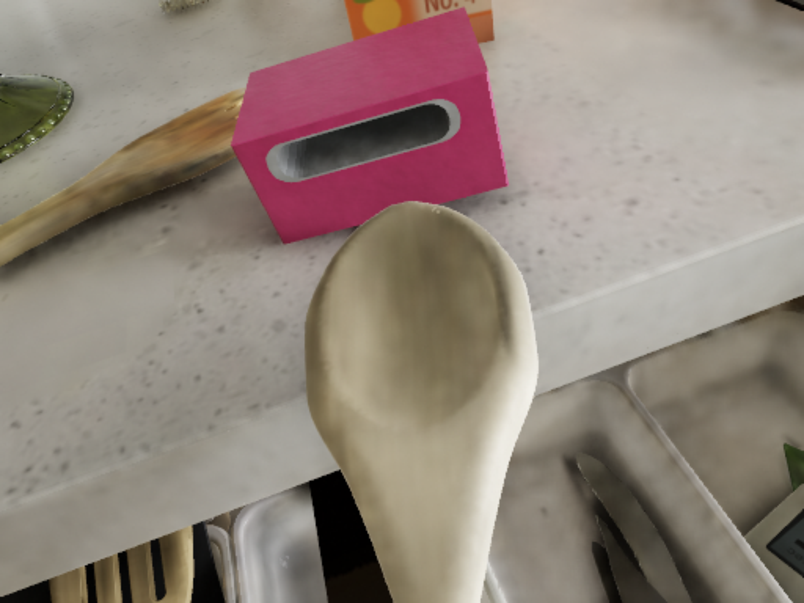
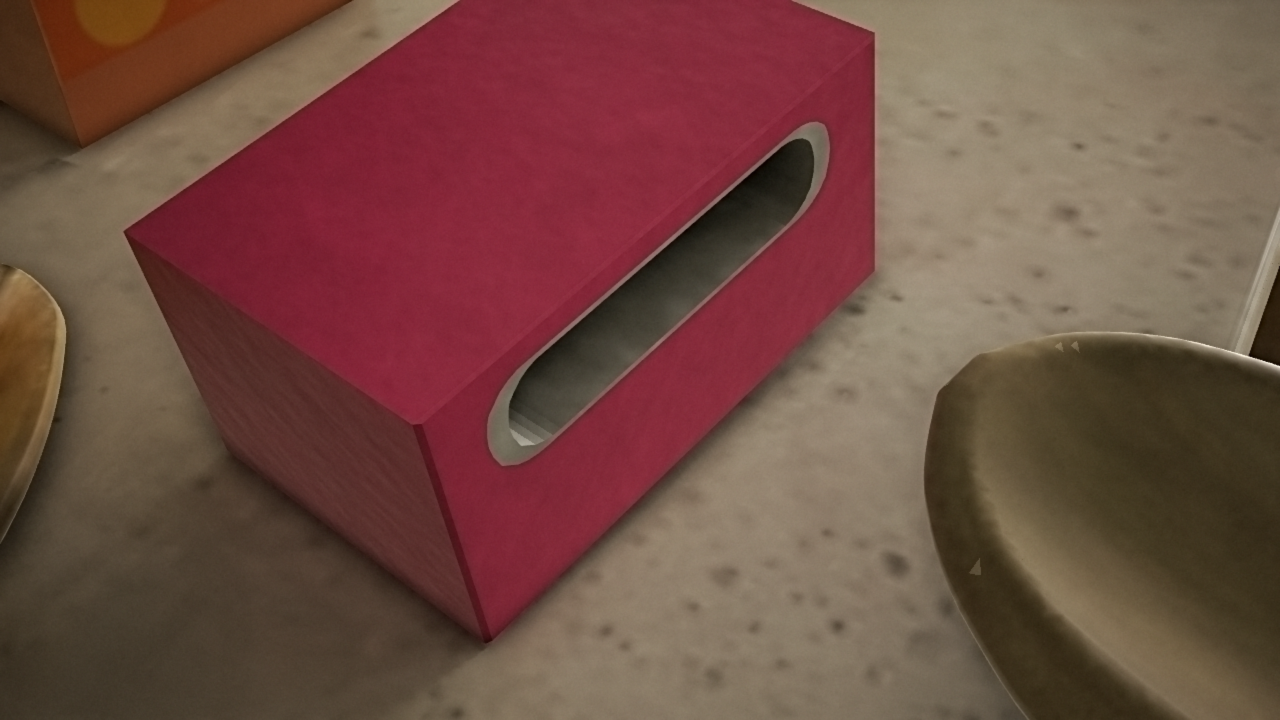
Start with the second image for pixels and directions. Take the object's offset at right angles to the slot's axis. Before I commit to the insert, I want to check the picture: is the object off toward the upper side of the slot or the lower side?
It's off toward the upper side in the picture.

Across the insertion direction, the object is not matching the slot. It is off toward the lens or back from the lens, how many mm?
Back from the lens, 9 mm.

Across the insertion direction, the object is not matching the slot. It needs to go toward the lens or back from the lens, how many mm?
Toward the lens, 9 mm.

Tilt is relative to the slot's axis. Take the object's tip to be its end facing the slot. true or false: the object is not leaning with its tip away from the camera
true

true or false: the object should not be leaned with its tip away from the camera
false

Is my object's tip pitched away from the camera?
No.

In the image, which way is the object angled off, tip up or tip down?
Tip up

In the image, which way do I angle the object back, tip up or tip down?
Tip down

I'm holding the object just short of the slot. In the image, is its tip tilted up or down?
Up
